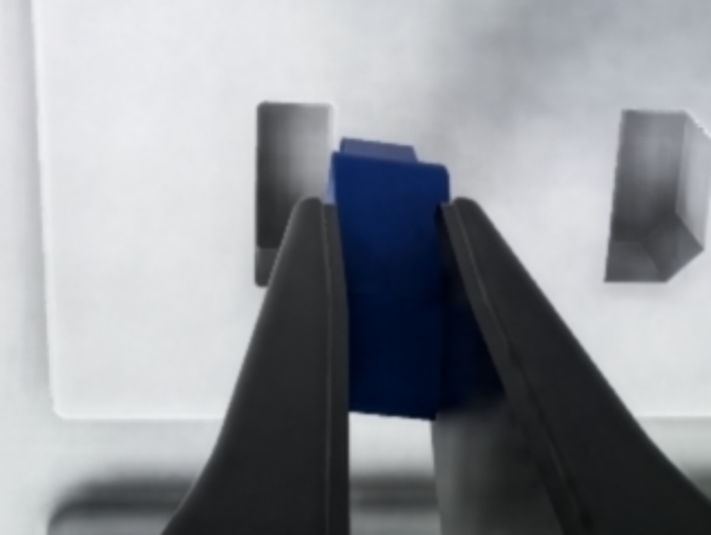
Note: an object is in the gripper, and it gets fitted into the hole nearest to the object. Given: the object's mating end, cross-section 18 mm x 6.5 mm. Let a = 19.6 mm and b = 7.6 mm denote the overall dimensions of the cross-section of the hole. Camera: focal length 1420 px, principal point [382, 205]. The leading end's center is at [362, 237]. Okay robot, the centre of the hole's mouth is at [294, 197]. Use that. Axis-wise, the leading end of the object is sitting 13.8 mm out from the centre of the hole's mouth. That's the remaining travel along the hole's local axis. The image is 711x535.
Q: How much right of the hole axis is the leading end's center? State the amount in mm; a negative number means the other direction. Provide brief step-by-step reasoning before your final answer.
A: Leading end at [362, 237], hole at [294, 197]
Gap along the axis ≈ 13.8 mm
Pushed straight in, it lands at [353, 185]
Its miss has a component of 59.8 px right
Scale that way ≈ 10.08 px/mm
Offset = 59.8 / 10.08 = 5.9 mm
So: 5.9
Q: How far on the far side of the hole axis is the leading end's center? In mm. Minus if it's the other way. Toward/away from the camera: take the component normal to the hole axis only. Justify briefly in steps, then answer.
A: Leading end at [362, 237], hole at [294, 197]
Gap along the axis ≈ 13.8 mm
Pushed straight in, it lands at [353, 185]
Its miss has a component of 4.7 px closer to the camera
Scale that way ≈ 9.47 px/mm
Offset = 4.7 / 9.47 = 0.5 mm
So: -0.5
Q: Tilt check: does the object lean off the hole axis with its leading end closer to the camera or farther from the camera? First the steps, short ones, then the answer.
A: If it were straight, the object would be seen about 22° from end-on
It's seen about 20° from end-on
Its tail end leans 22 - 20 = 2° closer to the camera, so its leading end points farther from the camera
So: farther
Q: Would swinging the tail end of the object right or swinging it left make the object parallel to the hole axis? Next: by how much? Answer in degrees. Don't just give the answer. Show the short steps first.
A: Leading end at [362, 237]
20 mm back along its center line: [380, 324]
If it were straight, that would be at [379, 333]
The difference has a component of 1.5 px right
At about 12.98 px/mm, that's 1.5 / 12.98 = 0.1 mm
Its tail end leans asin(0.1 / 20) = 0° that way
So: 0°
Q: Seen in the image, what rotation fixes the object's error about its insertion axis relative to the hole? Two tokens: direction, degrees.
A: anticlockwise 7
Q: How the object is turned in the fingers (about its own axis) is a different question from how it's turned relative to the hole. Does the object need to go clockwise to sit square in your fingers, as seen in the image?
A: No
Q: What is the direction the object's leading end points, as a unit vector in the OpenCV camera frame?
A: [-0.08, -0.31, 0.95]
